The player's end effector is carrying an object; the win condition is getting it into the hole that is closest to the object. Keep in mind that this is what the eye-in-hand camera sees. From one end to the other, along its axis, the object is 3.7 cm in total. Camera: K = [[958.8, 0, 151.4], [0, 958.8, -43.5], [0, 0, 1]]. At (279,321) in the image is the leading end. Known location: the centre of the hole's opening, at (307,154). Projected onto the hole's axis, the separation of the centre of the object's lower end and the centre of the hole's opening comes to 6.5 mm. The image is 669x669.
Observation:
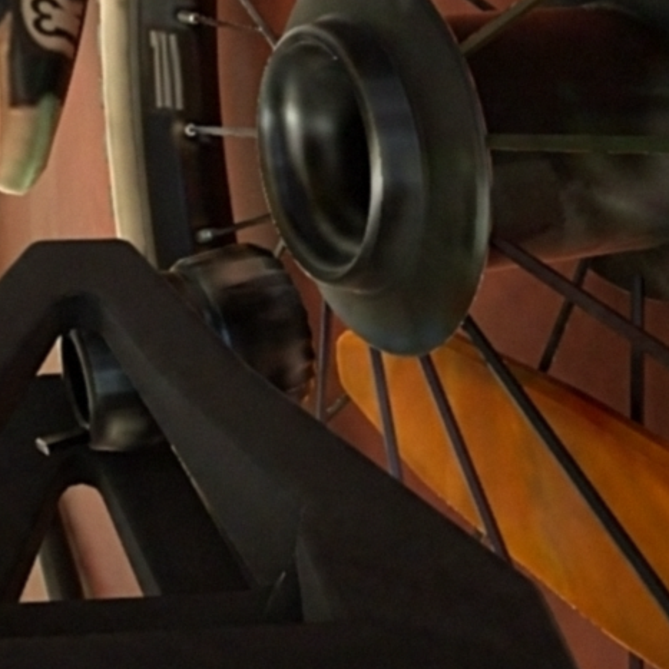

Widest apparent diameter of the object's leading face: 170 px
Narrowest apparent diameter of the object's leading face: 64 px
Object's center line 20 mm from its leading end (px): (151,358)
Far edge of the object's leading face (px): (248,319)
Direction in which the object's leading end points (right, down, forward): [0.93, -0.12, 0.36]
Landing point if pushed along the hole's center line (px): (319,315)
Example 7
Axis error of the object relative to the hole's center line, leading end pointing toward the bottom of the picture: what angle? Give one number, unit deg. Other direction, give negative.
-6
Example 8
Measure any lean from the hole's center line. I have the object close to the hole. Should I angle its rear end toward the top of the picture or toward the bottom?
Top
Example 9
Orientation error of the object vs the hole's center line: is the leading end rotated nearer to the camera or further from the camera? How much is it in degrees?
1° further
